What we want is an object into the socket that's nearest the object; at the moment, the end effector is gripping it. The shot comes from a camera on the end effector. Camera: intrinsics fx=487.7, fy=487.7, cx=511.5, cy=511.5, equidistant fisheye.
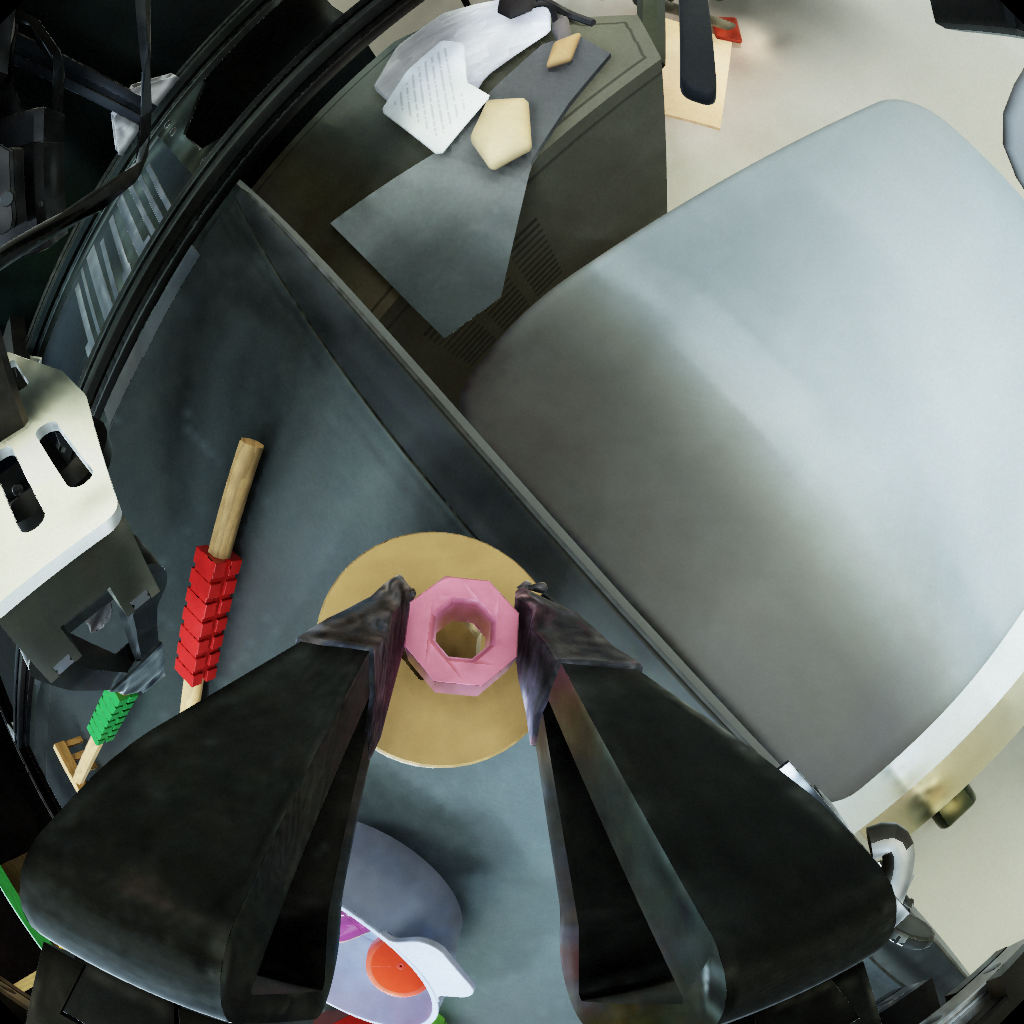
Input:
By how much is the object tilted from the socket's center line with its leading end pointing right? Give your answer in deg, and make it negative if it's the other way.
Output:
5
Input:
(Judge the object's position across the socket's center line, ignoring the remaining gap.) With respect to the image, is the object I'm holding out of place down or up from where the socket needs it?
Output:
down
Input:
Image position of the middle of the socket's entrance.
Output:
(440, 641)
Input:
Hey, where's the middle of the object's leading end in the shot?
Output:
(459, 646)
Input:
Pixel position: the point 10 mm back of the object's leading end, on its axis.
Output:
(462, 633)
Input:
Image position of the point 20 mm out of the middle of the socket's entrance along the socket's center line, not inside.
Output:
(449, 618)
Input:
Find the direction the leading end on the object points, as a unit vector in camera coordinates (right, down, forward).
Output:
[-0.14, 0.49, 0.86]
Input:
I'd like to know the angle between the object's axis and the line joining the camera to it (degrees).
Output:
14
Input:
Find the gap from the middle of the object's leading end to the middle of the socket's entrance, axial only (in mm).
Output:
24.5
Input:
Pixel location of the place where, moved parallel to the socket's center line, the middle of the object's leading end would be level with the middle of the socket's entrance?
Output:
(446, 670)
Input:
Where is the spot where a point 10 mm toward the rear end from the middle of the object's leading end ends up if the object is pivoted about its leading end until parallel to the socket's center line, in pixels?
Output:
(467, 633)
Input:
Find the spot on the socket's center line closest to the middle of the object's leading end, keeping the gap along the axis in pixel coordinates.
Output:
(451, 611)
